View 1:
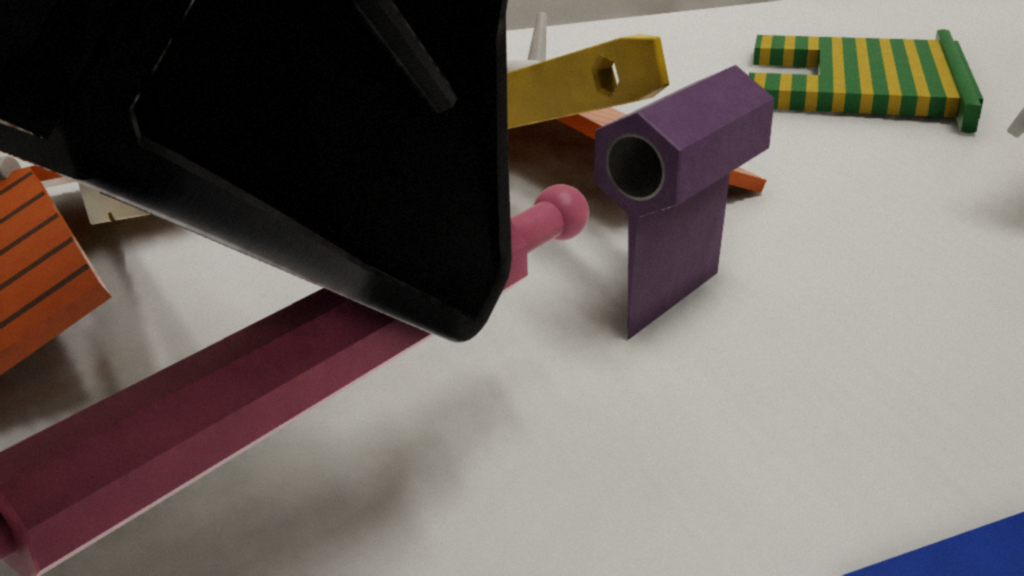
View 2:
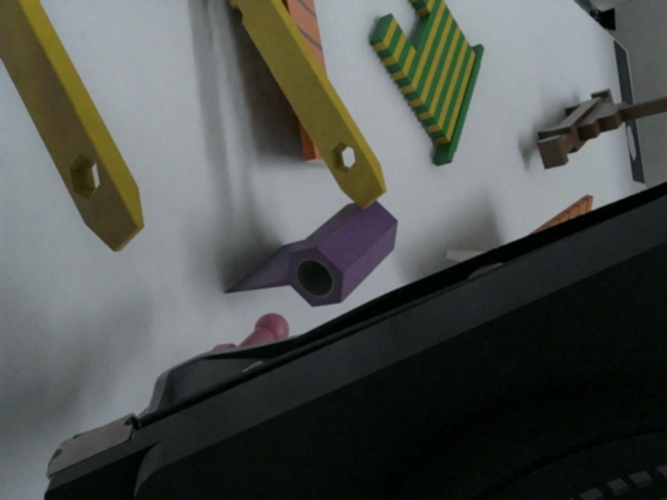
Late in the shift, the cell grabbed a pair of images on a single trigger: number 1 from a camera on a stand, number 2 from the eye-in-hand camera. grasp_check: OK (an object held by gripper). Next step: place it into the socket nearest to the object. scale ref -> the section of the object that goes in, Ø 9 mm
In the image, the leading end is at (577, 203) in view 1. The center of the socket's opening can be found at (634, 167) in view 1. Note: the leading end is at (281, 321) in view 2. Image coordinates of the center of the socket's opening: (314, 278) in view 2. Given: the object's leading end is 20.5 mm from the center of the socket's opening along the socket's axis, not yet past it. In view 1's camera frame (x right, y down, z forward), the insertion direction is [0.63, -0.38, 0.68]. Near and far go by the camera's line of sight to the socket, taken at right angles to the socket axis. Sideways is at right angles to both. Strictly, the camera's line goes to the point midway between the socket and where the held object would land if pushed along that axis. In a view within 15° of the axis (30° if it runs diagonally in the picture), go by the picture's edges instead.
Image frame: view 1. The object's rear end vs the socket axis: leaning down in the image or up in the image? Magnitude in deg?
0°
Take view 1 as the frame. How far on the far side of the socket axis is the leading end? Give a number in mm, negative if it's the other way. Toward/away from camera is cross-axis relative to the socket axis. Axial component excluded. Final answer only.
-2.3
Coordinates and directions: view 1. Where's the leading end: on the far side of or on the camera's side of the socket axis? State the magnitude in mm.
2.3 mm to the camera's side
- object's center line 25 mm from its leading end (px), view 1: (477, 259)
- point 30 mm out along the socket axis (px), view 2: (255, 333)
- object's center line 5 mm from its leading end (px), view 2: (270, 331)
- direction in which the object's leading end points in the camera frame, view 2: [0.48, -0.43, 0.76]
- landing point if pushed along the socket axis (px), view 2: (319, 284)
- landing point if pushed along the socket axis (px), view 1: (645, 165)
